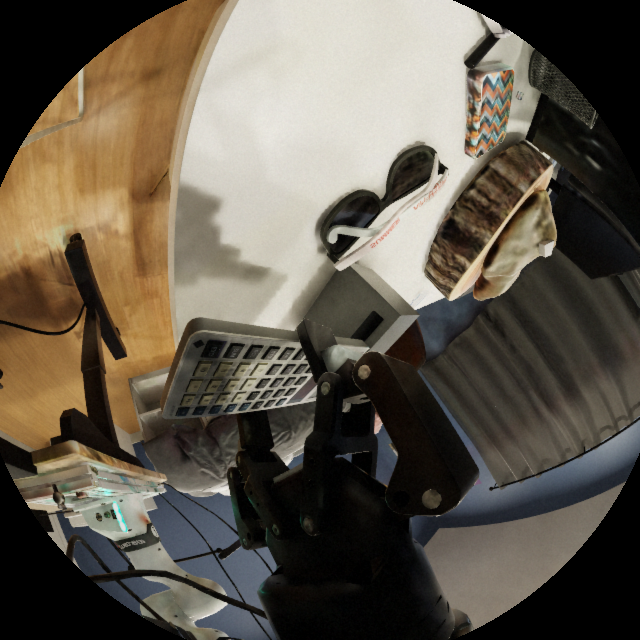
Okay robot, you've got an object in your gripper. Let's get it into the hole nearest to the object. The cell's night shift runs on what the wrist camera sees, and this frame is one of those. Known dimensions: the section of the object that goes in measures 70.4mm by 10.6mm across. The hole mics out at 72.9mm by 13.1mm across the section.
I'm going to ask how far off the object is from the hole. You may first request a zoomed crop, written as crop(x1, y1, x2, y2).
crop(150, 190, 530, 570)
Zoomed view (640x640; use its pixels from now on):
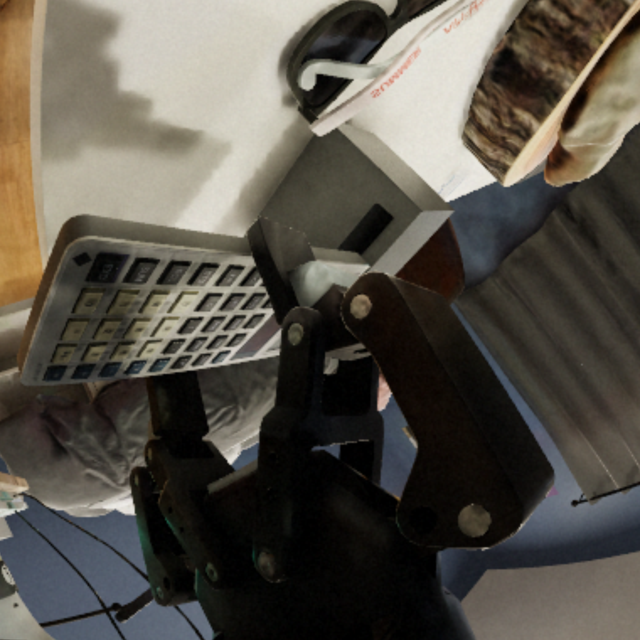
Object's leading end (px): [316, 306]
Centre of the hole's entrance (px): [344, 257]
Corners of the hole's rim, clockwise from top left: [377, 200], [394, 218], [314, 307], [301, 290]
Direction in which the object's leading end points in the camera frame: [0.62, 0.13, 0.77]
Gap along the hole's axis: 29.8 mm
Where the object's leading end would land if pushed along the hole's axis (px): [347, 295]
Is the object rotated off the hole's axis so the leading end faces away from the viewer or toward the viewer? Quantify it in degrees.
3 deg away
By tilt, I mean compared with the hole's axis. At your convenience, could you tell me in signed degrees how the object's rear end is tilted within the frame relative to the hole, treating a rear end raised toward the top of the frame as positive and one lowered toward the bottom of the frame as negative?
+8°
